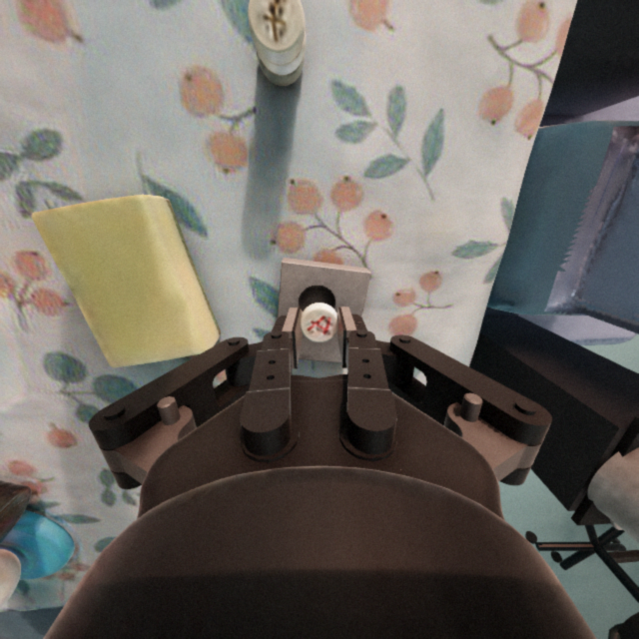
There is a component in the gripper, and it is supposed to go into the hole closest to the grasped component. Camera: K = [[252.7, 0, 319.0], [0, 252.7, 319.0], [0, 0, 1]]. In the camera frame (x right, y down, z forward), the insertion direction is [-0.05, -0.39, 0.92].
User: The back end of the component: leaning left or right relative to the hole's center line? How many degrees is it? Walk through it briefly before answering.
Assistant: Leading end at [319, 319]
10 mm back along its center line: [319, 326]
If it were straight, that would be at [320, 325]
The difference has a component of 1.0 px left
At about 1.63 px/mm, that's 1.0 / 1.63 = 0.6 mm
Its back end leans asin(0.6 / 10) = 3° that way, so its leading end points right
Answer: Left, 3 degrees
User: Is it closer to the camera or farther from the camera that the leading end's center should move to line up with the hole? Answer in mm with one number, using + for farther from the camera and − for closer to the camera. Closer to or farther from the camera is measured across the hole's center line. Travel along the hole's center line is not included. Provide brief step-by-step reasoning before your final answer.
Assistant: Leading end at [319, 319], hole at [316, 303]
Gap along the axis ≈ 13.7 mm
Pushed straight in, it lands at [318, 311]
Its miss has a component of 8.6 px farther from the camera
Scale that way ≈ 1.35 px/mm
Offset = 8.6 / 1.35 = 6.4 mm
Answer: -6.4
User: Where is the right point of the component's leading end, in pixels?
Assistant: [337, 317]
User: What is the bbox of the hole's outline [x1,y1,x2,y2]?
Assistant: [298, 285, 335, 320]
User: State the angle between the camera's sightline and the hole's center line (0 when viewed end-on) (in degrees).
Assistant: 19 degrees
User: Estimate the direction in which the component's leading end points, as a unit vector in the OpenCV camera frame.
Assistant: [0.00, -0.41, 0.91]
